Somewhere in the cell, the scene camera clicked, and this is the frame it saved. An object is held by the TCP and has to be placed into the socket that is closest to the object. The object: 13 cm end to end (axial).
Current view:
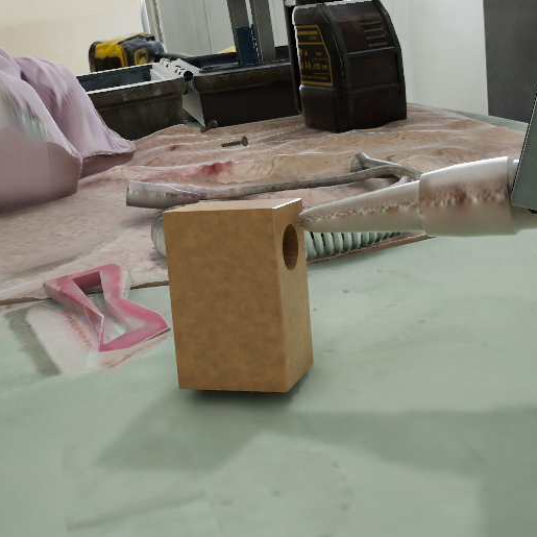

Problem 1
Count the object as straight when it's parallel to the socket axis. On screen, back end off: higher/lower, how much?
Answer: Higher, 5°
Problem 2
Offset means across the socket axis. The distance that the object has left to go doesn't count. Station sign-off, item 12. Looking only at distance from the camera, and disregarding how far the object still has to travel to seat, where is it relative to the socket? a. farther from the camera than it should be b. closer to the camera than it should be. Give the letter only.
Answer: a
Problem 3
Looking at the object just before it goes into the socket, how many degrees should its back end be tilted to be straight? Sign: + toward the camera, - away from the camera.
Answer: -3°
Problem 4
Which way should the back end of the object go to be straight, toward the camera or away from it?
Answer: Away from the camera, by 3°.
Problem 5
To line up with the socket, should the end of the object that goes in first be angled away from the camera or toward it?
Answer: toward
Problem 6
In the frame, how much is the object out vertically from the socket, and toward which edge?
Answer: 7.1 mm, toward the top edge
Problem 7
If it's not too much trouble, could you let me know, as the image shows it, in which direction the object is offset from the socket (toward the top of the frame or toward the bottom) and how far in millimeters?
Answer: Toward the top of the frame, 7.1 mm
